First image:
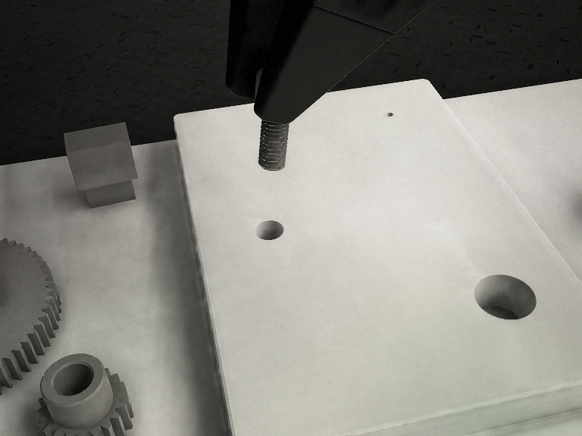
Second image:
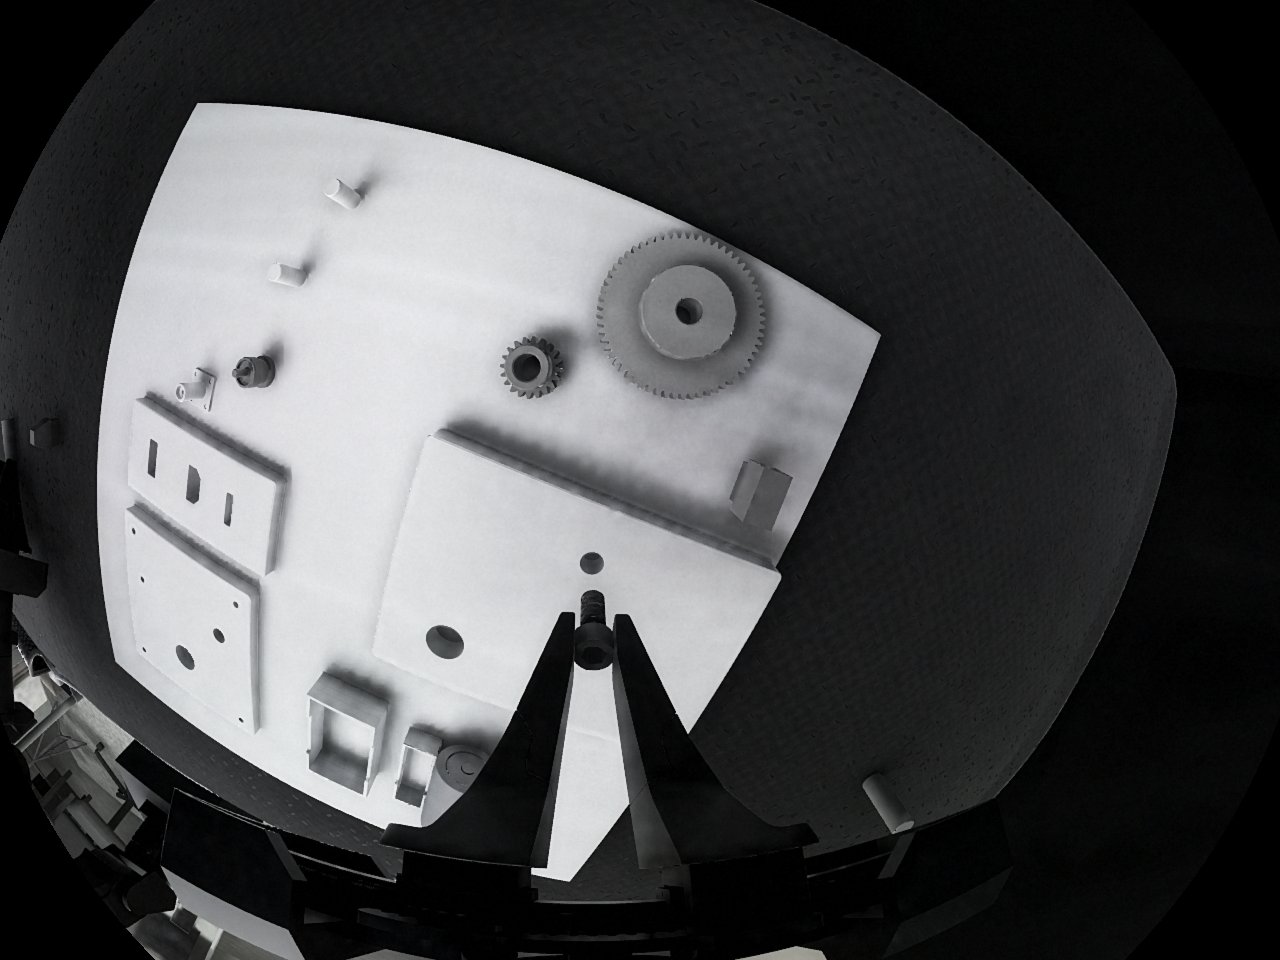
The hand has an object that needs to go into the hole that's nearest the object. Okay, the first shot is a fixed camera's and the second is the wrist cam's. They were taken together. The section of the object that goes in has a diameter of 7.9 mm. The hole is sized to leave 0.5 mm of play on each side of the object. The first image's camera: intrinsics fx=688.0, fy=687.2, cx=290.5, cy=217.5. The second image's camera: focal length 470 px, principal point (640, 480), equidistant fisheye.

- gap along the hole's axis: 25 mm
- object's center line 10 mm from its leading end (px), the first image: (274, 134)
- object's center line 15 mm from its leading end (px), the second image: (593, 626)
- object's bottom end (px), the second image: (592, 598)
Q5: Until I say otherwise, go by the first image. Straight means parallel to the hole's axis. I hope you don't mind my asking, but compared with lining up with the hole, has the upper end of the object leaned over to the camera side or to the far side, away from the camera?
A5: Far side
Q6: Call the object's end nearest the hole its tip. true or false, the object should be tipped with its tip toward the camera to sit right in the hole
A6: false
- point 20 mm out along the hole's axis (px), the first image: (265, 179)
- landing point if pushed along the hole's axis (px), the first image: (275, 226)
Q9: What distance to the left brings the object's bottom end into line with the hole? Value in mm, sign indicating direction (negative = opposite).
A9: +2
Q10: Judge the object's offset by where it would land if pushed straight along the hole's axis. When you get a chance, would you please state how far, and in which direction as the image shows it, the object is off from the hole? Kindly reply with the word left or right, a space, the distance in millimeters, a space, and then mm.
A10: right 2 mm
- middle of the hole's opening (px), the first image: (268, 229)
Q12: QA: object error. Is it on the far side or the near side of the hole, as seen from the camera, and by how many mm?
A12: Far side, 1 mm
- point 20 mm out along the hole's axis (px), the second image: (592, 586)
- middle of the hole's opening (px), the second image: (592, 563)
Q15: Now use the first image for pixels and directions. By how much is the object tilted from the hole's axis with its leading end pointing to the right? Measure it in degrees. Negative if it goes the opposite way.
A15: -7
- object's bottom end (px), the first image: (271, 164)
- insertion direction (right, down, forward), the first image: [0.03, 0.75, 0.66]
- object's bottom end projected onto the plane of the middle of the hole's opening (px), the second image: (592, 569)
